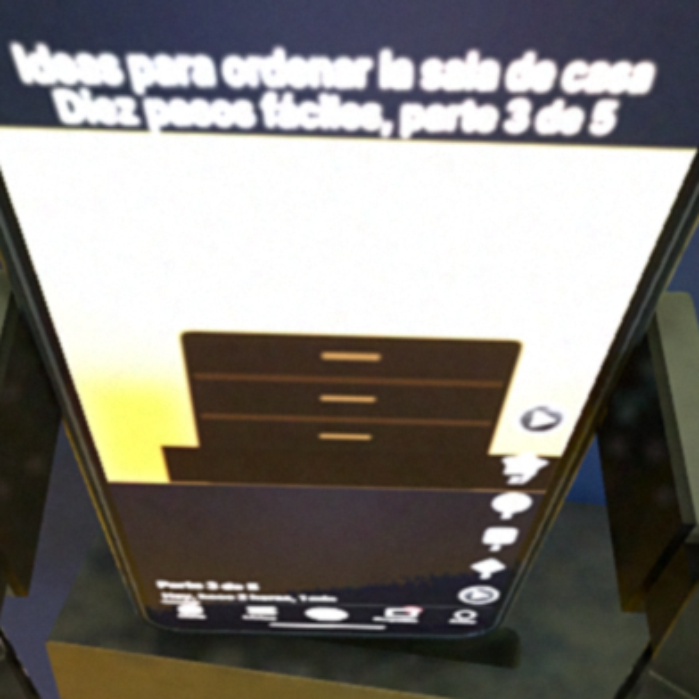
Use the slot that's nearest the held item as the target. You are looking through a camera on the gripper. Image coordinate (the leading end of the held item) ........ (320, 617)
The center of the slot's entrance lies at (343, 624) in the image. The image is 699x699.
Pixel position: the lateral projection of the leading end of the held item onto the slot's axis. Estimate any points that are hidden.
(344, 618)

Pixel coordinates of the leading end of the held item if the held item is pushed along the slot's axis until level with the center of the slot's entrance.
(319, 623)

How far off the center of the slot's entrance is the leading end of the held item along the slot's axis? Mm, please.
2 mm

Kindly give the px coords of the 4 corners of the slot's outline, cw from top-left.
(177, 581), (521, 629), (521, 670), (163, 619)

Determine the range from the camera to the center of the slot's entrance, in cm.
20.5 cm

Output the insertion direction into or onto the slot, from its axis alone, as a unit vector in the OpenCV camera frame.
[-0.05, 0.70, 0.72]

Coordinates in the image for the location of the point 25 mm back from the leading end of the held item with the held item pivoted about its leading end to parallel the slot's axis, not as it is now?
(324, 534)

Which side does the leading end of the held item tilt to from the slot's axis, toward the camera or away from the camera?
Away

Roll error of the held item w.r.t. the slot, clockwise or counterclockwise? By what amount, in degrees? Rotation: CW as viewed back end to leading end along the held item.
8° counterclockwise

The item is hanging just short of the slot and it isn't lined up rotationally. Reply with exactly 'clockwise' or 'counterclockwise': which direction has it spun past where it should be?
counterclockwise

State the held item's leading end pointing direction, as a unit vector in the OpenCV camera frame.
[-0.03, 0.45, 0.89]

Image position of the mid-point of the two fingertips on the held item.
(333, 313)

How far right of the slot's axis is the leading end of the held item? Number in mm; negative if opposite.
-5

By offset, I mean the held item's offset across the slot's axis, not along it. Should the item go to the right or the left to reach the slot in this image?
The right
